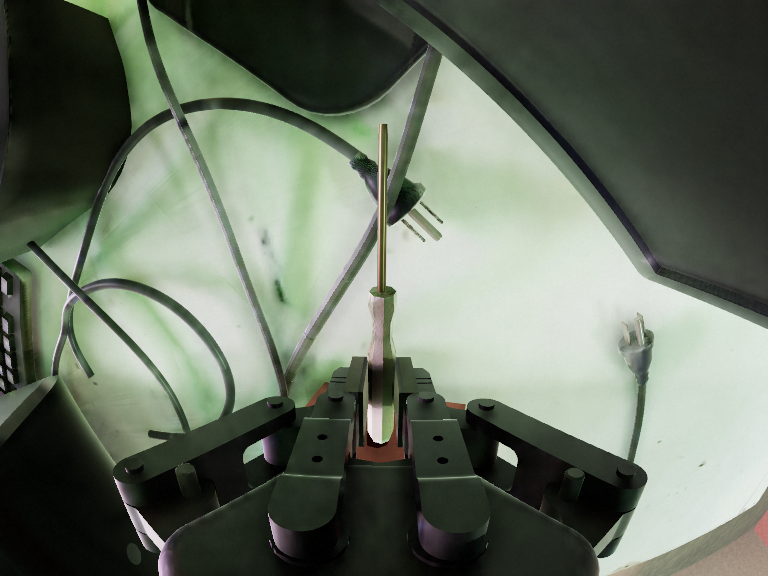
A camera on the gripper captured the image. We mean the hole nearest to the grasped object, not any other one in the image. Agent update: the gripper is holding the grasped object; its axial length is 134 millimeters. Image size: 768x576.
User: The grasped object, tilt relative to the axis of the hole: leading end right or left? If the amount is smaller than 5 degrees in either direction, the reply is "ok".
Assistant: ok

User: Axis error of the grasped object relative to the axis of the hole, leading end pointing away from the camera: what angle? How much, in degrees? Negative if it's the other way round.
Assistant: +8

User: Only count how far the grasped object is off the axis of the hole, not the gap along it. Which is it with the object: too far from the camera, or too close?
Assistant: Too close to the camera, 6.9 mm.

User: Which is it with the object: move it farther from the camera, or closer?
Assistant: Move it farther from the camera, 6.9 mm.

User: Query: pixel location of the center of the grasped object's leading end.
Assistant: [380, 435]

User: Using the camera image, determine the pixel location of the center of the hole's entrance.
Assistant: [376, 438]

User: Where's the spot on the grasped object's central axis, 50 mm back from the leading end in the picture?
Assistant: [380, 349]

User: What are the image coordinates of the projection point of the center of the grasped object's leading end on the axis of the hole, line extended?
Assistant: [376, 426]

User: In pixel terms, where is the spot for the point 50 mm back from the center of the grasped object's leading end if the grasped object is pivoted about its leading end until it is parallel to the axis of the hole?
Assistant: [380, 341]

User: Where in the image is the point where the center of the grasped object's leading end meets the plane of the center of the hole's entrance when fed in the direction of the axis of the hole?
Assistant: [380, 447]
